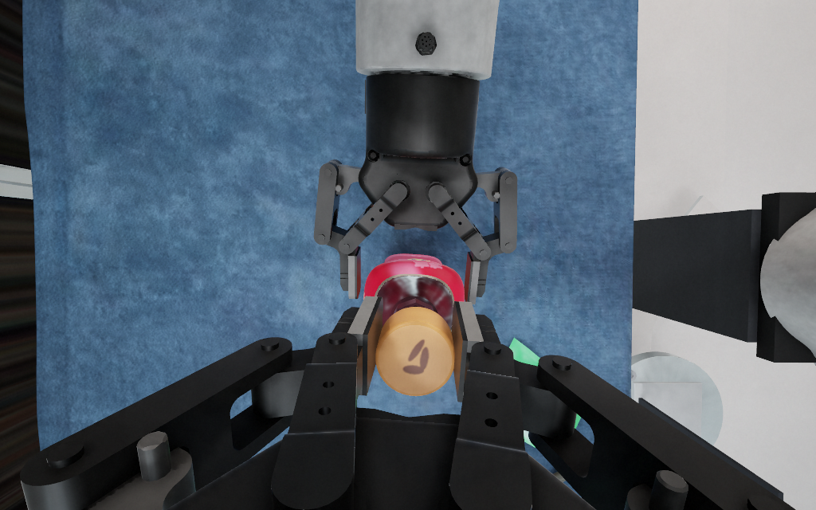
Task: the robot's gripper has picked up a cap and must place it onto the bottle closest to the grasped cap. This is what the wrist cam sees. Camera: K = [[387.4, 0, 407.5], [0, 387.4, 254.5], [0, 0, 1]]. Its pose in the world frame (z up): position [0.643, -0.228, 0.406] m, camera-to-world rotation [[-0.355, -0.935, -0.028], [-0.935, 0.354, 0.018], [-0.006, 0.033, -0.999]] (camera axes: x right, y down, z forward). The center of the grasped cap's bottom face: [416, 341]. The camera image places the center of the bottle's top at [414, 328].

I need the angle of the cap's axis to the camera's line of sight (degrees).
22°
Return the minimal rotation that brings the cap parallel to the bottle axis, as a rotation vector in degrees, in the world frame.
[4, 6, 0]
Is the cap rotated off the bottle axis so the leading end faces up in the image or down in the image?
Up
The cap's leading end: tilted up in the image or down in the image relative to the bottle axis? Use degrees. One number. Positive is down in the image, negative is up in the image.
-7
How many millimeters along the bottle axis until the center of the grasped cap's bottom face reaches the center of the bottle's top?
Unclear from nearly end-on: probably 12 to 32 mm. A look from the side would help.
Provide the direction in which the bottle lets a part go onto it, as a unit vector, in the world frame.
[0.00, 0.00, -1.00]
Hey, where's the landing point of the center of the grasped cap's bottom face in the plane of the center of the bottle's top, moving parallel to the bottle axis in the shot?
[415, 326]
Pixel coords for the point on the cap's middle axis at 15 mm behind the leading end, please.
[415, 356]
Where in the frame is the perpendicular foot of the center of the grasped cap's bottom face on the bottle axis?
[415, 343]
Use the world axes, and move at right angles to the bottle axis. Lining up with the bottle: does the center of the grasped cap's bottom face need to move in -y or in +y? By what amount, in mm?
+y, 1 mm
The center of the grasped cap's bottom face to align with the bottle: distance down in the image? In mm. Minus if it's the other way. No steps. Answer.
1
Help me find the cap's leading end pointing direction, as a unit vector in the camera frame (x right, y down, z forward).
[0.04, -0.16, 0.99]
